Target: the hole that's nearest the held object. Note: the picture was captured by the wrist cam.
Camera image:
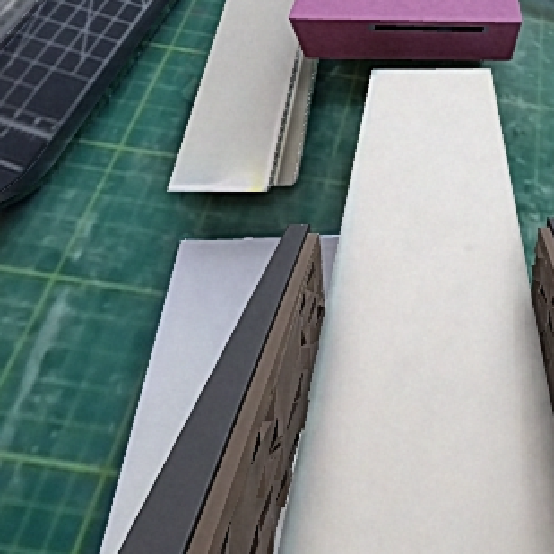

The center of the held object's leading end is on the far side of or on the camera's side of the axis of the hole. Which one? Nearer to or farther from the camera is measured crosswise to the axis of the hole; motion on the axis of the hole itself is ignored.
Far side
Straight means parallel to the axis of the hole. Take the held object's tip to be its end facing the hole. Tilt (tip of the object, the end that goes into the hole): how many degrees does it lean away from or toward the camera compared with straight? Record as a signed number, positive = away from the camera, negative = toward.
14.5°
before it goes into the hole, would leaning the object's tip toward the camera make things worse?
no
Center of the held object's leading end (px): (431, 70)
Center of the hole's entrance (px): (428, 28)
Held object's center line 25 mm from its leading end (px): (431, 127)
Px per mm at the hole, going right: 2.5
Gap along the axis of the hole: 17.9 mm
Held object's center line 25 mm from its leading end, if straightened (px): (429, 138)
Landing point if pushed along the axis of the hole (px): (432, 31)
